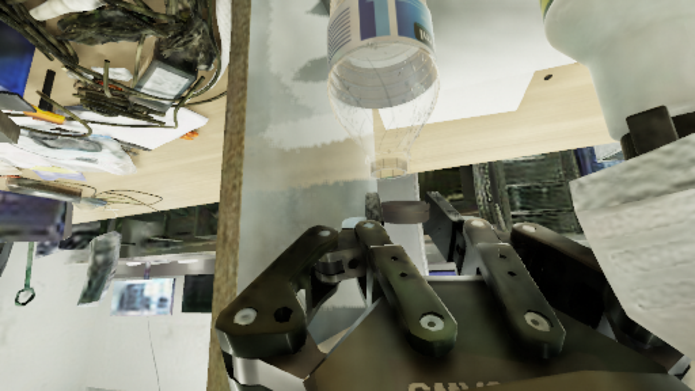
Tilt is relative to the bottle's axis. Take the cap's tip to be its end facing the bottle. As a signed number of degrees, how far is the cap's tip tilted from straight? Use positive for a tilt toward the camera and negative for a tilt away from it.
+19.1°
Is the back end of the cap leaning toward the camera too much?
No
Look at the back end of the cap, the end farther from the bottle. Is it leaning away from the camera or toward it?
Away
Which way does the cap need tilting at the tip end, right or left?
Left
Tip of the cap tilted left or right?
Right
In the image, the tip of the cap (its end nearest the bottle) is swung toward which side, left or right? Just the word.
right
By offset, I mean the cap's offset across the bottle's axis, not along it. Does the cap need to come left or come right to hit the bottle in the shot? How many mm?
Left, 6.9 mm
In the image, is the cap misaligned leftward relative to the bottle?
No
